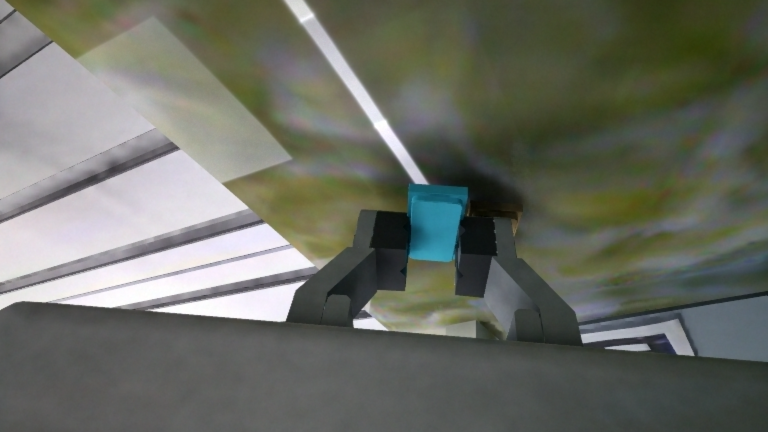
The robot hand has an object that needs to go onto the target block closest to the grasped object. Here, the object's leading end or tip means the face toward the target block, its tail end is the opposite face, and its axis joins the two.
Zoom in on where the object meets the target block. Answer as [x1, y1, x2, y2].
[250, 0, 590, 340]
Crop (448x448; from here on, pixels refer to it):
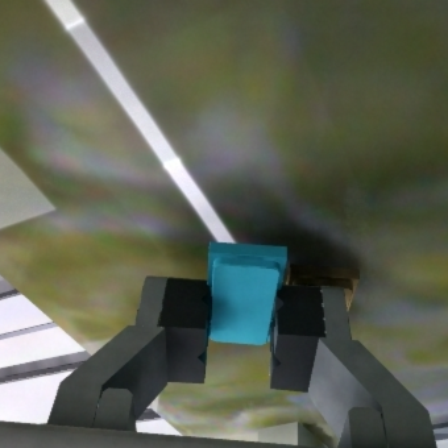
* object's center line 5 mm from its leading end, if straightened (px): (241, 308)
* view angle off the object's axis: 53.3 degrees
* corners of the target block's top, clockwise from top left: (293, 283), (355, 288), (321, 384), (272, 380)
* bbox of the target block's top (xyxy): [272, 283, 355, 384]
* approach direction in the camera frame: [0.12, -0.79, 0.60]
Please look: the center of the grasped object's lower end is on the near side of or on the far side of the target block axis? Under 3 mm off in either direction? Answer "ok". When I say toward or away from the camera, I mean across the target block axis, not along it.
near side
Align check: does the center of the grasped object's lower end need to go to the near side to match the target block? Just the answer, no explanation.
no
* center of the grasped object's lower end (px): (242, 289)
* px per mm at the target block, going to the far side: 2.1
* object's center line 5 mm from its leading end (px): (242, 308)
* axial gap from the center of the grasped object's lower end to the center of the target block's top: 4.1 mm
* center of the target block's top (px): (309, 339)
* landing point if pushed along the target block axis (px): (243, 275)
